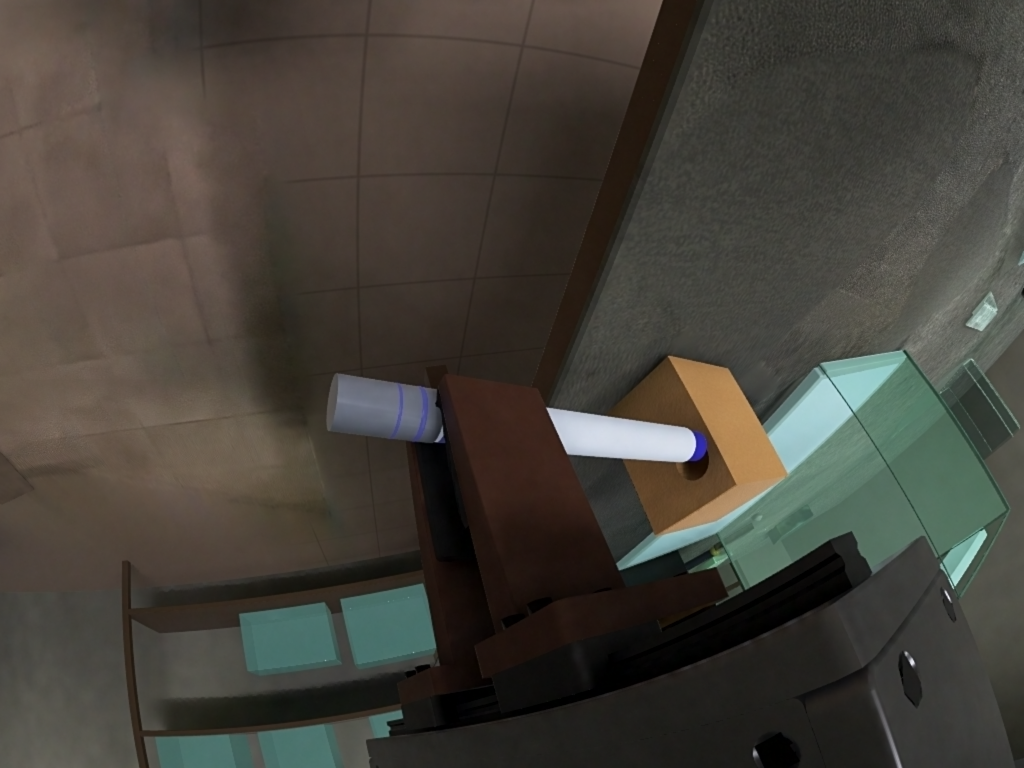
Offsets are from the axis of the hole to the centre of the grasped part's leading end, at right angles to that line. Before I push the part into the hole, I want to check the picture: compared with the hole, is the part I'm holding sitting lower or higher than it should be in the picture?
higher
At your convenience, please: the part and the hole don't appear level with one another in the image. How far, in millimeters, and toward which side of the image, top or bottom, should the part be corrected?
Toward the bottom, 5.3 mm
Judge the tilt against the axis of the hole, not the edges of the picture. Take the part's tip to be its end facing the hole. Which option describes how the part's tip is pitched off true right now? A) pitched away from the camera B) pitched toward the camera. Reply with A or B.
B
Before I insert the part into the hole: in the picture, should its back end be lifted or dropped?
Dropped
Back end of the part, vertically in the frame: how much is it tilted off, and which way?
5°, up
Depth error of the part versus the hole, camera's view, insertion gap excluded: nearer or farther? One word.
nearer
